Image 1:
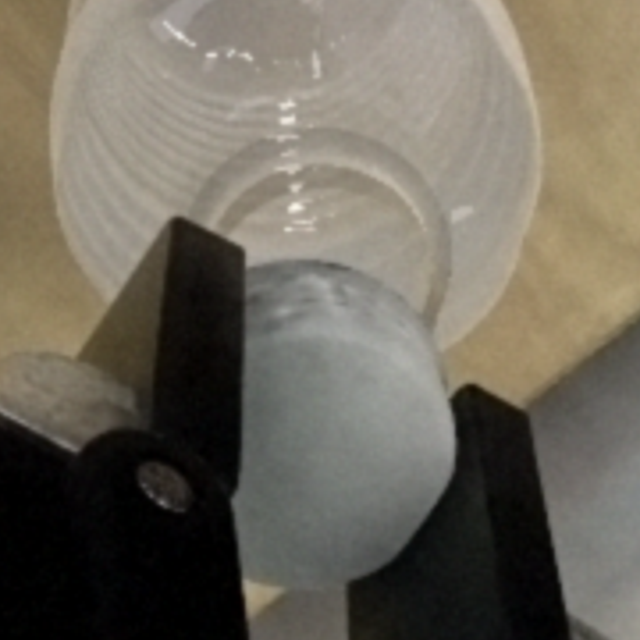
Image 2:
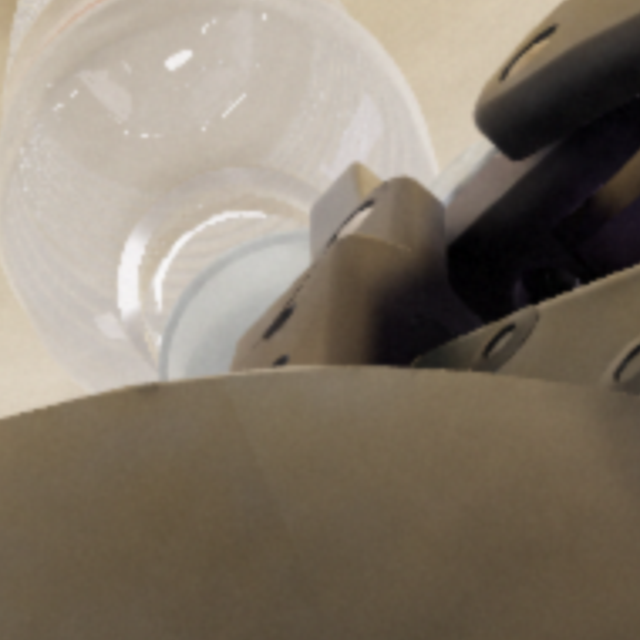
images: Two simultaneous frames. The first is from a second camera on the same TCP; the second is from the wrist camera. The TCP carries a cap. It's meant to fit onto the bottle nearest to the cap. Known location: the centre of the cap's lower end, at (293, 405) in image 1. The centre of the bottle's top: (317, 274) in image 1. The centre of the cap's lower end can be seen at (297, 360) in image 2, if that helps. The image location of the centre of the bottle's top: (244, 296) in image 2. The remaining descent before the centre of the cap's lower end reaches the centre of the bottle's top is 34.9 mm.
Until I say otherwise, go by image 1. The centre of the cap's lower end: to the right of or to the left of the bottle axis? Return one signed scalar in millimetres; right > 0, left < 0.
-4.4
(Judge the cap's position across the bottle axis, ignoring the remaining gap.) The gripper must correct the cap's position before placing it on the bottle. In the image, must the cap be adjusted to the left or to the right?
To the right
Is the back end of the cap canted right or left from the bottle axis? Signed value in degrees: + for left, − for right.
-3.1
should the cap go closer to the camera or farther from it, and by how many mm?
farther from the camera, 2.0 mm
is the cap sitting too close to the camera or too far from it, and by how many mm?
too close to the camera, 2.0 mm
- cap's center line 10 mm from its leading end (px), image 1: (305, 452)
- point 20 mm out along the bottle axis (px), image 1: (331, 350)
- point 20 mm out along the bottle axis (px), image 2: (262, 351)
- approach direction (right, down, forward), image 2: [-0.07, -0.37, 0.93]
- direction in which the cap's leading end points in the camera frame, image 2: [-0.09, -0.42, 0.90]
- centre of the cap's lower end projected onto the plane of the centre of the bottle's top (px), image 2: (261, 261)
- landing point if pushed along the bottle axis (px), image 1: (275, 264)
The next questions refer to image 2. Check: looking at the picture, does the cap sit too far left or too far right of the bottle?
Too far right
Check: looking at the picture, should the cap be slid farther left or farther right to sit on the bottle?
Farther left
